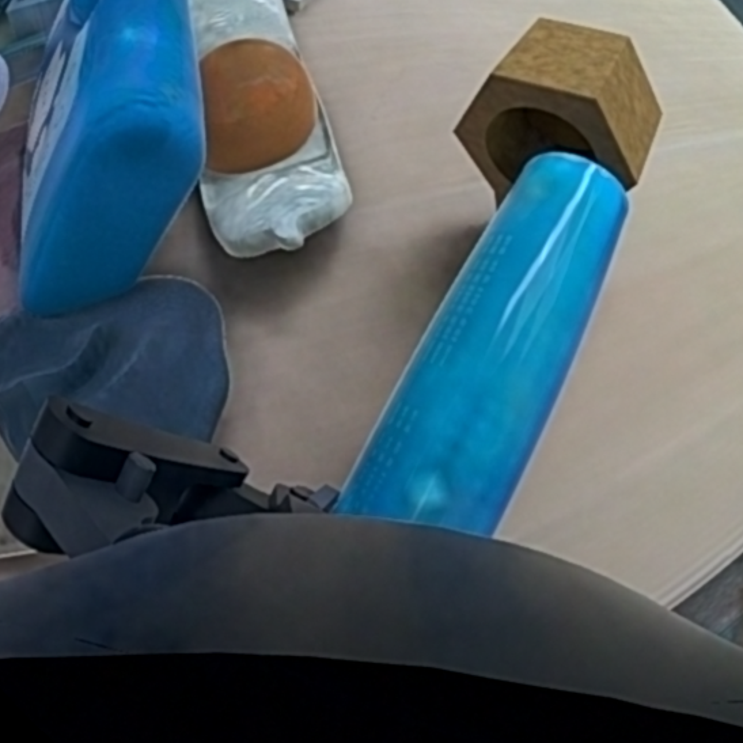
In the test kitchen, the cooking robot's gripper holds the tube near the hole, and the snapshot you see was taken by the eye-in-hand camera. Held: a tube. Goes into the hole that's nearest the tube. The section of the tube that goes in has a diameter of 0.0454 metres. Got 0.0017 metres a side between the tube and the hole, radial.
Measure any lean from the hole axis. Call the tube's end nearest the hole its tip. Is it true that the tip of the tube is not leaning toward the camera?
No
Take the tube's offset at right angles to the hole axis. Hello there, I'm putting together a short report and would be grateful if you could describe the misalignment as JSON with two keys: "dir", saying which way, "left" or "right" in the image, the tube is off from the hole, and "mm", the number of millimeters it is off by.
{"dir": "right", "mm": 19}
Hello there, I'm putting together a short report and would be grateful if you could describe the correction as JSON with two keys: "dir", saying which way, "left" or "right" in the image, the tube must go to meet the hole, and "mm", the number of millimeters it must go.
{"dir": "left", "mm": 19}
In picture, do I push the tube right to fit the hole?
No
